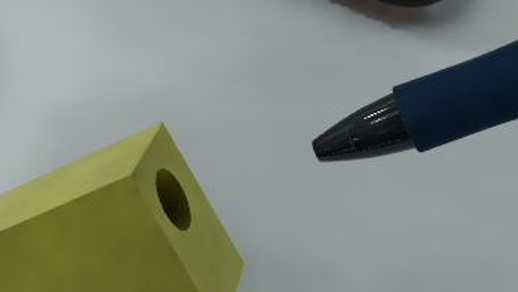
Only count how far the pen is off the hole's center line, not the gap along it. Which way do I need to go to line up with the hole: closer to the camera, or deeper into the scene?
Deeper into the scene.

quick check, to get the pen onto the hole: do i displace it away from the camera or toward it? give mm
away from the camera, 6 mm

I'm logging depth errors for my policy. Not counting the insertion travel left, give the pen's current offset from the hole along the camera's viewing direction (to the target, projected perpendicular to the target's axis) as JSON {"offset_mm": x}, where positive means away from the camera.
{"offset_mm": -6}

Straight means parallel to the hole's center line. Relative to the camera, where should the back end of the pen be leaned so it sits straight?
Toward the camera

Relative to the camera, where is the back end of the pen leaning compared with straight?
Away from the camera

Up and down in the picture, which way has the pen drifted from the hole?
Down

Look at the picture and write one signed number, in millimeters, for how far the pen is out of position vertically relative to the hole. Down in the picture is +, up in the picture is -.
+2 mm

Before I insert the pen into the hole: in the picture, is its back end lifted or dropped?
Dropped
